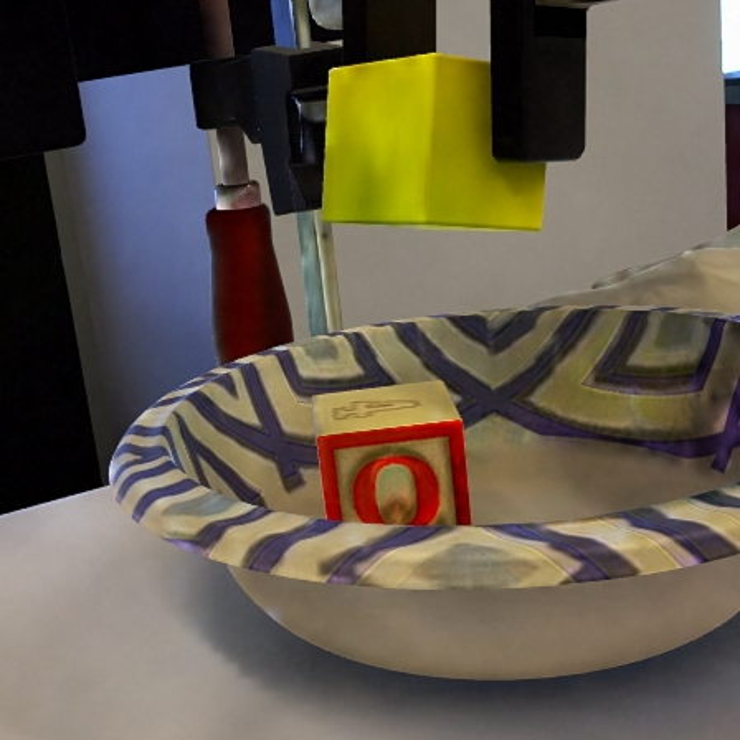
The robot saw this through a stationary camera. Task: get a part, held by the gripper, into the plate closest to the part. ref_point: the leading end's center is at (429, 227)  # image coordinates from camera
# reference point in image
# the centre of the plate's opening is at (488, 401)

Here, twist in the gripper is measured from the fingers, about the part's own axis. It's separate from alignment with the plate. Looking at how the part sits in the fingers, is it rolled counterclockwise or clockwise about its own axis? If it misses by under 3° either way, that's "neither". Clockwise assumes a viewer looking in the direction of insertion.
clockwise

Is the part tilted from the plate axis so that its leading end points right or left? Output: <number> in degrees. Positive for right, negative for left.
-8

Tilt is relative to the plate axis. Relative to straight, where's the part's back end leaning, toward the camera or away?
It's leaning away from the camera.

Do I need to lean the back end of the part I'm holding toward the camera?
Yes.

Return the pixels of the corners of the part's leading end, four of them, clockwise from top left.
(319, 223), (424, 224), (543, 231), (433, 230)

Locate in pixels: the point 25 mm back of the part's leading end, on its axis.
(437, 94)

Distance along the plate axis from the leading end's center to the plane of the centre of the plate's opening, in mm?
36.0 mm

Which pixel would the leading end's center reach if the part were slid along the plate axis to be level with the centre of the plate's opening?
(445, 407)

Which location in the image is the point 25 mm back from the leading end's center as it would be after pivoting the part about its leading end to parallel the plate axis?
(417, 94)
